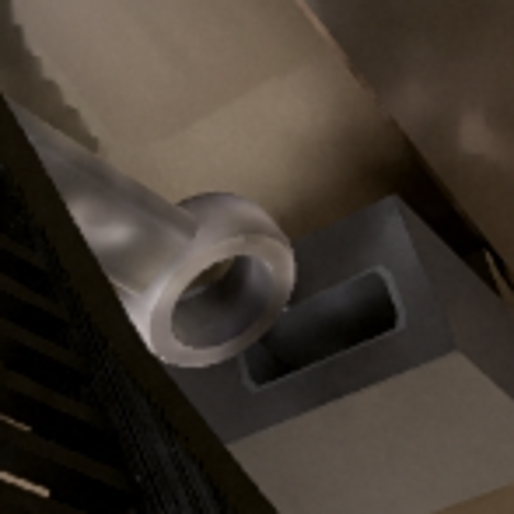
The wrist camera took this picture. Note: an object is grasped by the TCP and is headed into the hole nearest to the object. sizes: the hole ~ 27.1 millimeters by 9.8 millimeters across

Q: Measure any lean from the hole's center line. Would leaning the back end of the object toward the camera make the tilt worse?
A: Yes

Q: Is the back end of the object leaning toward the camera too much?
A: Yes

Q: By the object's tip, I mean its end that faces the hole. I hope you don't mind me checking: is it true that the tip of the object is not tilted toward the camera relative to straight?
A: Yes

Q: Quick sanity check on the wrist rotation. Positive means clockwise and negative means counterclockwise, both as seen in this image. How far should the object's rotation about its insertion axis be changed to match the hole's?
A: 20°

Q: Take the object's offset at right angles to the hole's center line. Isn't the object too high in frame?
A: No

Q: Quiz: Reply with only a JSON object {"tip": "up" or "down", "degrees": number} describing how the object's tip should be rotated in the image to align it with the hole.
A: {"tip": "down", "degrees": 6}

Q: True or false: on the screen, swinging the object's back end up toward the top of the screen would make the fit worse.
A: False
